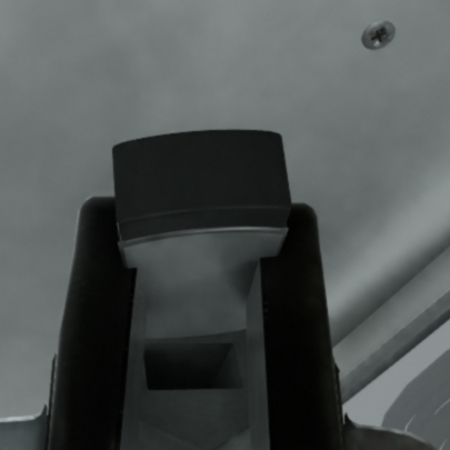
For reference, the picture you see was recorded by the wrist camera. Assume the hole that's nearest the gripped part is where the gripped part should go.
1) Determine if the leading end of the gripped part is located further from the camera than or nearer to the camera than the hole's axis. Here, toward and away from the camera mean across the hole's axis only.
Nearer
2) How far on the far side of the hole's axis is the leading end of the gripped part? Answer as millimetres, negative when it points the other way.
-6
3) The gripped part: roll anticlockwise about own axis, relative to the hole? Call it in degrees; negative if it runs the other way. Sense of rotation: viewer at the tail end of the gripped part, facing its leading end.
-1
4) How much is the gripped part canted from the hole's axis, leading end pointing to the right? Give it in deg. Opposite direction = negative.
4
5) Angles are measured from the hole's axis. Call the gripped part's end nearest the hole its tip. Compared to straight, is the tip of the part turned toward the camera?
No
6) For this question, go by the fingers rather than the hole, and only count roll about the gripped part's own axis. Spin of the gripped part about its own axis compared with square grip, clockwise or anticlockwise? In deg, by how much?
7° anticlockwise
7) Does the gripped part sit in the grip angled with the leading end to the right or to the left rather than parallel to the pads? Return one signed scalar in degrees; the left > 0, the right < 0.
0
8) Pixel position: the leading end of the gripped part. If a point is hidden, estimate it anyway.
(193, 308)
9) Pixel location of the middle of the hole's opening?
(192, 365)
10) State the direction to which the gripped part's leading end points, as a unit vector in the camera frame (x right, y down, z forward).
[-0.04, 0.38, 0.93]
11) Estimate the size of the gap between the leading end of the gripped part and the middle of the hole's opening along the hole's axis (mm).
23
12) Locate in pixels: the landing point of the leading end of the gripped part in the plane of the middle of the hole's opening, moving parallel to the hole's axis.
(162, 383)
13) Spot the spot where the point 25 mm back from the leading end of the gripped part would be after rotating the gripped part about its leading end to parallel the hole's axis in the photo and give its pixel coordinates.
(236, 201)
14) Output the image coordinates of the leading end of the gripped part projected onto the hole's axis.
(225, 291)
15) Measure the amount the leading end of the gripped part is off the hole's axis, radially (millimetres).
7
